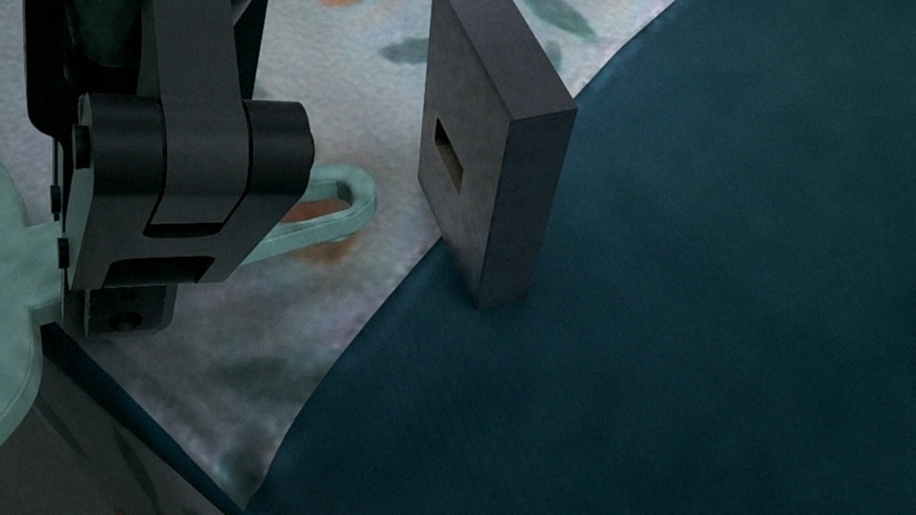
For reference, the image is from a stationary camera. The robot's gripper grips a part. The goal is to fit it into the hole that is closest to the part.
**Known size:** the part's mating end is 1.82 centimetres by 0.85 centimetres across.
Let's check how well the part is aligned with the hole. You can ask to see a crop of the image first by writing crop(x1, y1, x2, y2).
crop(300, 40, 550, 290)
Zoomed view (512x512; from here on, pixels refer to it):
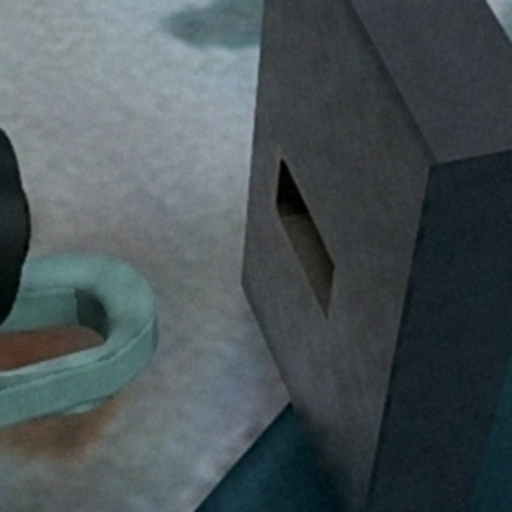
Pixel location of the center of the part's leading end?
[155, 307]
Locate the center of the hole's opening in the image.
[303, 235]
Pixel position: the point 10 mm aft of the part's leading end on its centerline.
[73, 326]
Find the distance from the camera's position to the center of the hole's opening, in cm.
21.8 cm
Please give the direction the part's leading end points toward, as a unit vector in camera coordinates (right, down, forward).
[0.94, -0.24, 0.26]
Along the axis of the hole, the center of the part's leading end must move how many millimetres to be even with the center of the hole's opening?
19.7 mm
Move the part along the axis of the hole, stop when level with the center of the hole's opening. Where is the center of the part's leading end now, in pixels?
[310, 276]
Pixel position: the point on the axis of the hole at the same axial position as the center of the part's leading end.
[147, 266]
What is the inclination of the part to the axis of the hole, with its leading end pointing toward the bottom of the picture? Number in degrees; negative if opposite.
-1.4
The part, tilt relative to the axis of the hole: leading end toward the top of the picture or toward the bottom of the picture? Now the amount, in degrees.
1.4 deg up
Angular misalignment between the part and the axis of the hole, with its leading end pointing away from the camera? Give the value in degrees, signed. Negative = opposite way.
-0.6
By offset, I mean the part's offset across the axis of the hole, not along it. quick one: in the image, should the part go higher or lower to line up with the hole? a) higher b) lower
a
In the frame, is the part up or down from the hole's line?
It's down from the line in the frame.
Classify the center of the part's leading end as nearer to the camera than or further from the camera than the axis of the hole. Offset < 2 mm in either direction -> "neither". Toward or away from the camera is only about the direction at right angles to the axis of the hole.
neither
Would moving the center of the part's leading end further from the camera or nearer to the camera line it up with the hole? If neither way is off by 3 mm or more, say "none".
none
